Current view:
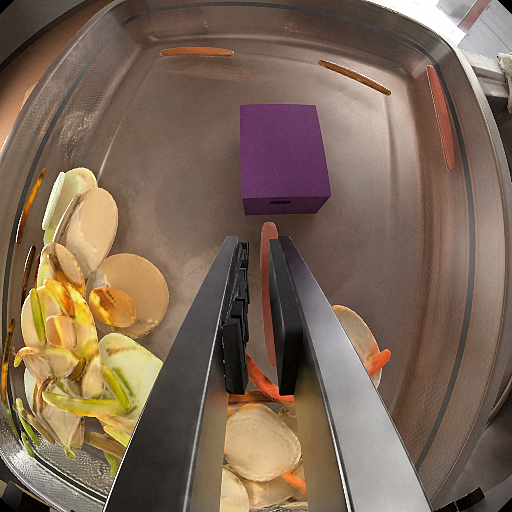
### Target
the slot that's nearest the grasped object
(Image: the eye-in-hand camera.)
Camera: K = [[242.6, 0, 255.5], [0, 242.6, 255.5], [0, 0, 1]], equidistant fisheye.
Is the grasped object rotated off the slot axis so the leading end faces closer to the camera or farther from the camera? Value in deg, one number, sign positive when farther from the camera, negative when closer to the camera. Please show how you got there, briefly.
If it were straight, the grasped object would be seen about 76° from end-on
It's seen about 77° from end-on
Its back end leans 77 - 76 = 1° farther from the camera, so its leading end points closer to the camera
So: -1
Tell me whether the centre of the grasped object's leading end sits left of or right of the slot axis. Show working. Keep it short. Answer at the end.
Leading end at (268, 221), slot at (279, 202)
Gap along the axis ≈ 7.9 mm
Pushed straight in, it lands at (267, 201)
Its miss has a component of 12.0 px left
Scale that way ≈ 2.62 px/mm
Offset = 12.0 / 2.62 = 4.6 mm
So: Left
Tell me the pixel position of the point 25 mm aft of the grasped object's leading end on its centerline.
(272, 289)
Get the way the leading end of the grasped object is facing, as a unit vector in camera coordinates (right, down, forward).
[-0.05, -0.99, 0.09]
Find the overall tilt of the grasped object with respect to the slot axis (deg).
1
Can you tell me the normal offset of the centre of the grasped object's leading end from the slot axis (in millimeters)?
4.8
